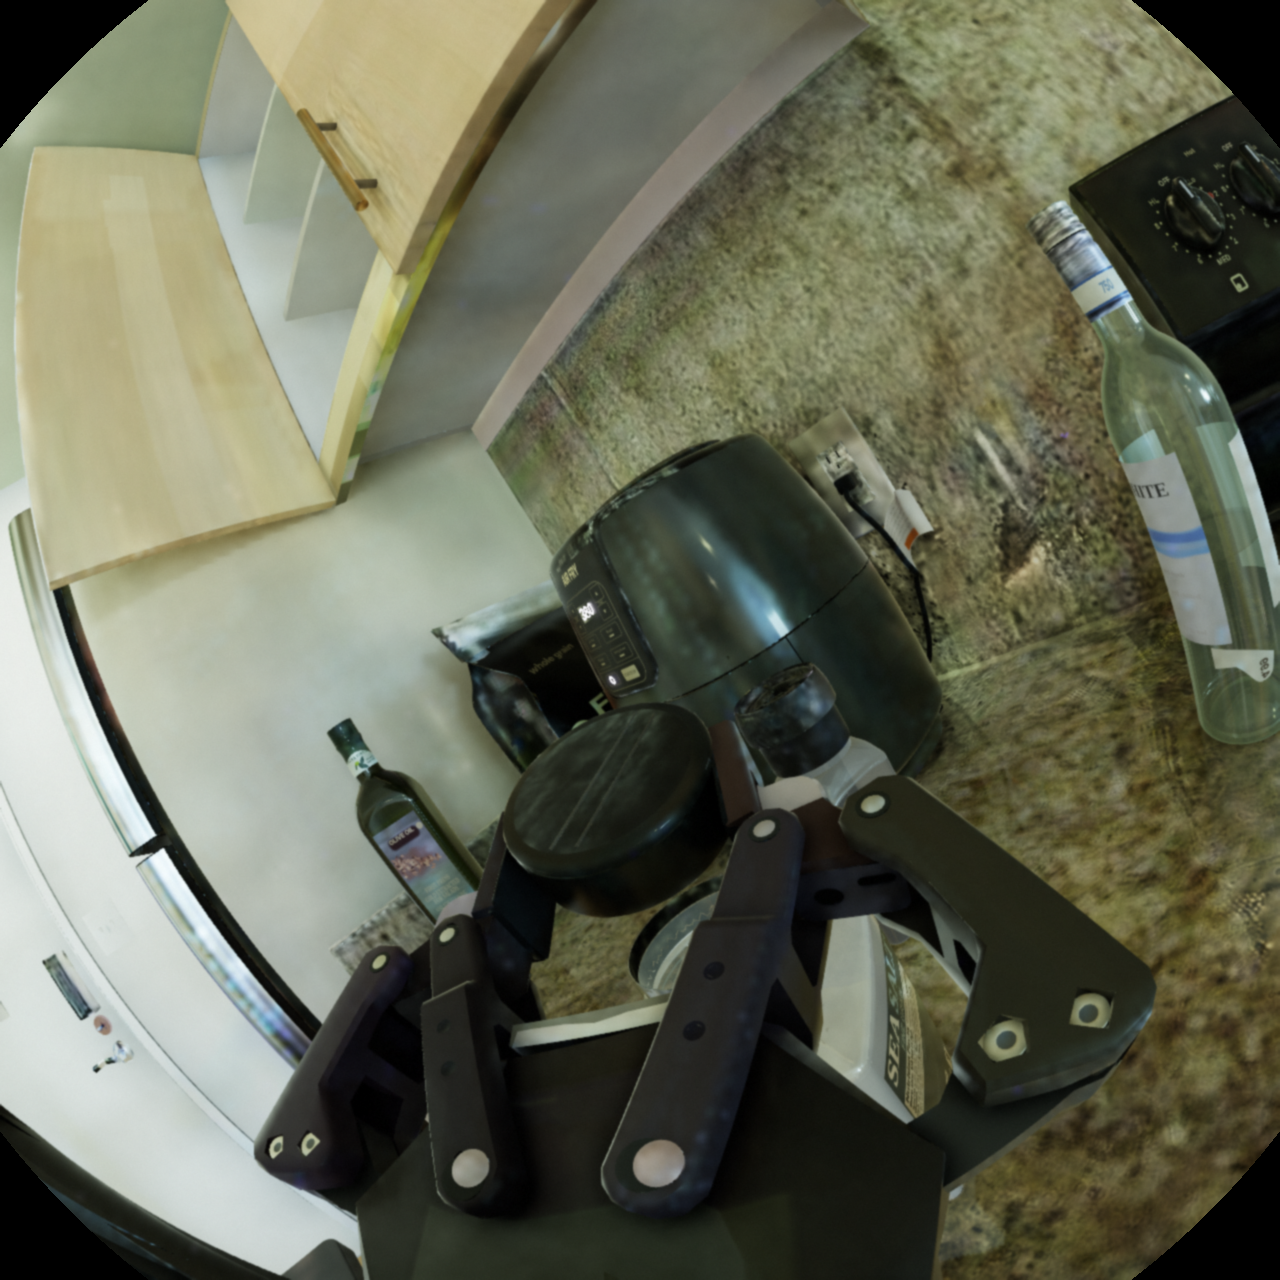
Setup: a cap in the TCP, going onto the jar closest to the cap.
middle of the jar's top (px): [697, 927]
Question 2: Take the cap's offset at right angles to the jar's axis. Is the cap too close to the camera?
Yes.
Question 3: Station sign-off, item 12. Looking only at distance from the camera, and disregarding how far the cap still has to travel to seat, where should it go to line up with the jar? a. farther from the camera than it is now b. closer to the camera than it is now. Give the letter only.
a
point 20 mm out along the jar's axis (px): [659, 877]
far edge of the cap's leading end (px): [599, 778]
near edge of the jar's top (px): [729, 968]
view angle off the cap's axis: 49.9°
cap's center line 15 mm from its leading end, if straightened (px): [601, 780]
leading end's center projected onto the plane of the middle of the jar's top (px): [708, 927]
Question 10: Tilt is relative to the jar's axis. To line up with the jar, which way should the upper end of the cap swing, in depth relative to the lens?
Away from the lens
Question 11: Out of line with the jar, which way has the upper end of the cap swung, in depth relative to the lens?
Toward the lens
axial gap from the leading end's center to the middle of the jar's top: 37.2 mm
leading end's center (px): [634, 827]
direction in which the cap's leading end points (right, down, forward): [0.43, 0.81, 0.40]
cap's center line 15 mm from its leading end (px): [607, 787]
